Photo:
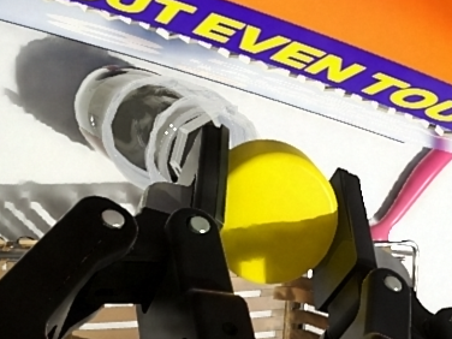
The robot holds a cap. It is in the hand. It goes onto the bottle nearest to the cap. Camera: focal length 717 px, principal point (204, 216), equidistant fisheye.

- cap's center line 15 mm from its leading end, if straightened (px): (278, 213)
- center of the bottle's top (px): (222, 159)
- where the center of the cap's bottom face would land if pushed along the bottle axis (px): (238, 186)
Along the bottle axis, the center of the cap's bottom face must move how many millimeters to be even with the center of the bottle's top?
Unclear from nearly end-on: probably 27 to 51 mm. A side view would settle it.
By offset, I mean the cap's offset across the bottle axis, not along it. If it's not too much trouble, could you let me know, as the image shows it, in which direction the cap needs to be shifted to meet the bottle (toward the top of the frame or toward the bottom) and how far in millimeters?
Toward the top of the frame, 8.6 mm
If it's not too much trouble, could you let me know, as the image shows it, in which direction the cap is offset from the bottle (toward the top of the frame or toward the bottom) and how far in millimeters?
Toward the bottom of the frame, 8.6 mm
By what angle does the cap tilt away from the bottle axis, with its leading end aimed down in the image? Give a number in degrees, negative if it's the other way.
-7
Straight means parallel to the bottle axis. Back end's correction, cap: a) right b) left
a
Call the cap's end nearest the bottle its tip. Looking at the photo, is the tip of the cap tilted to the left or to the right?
To the right.
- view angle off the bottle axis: 13 deg
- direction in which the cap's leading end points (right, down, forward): [-0.11, -0.30, 0.95]
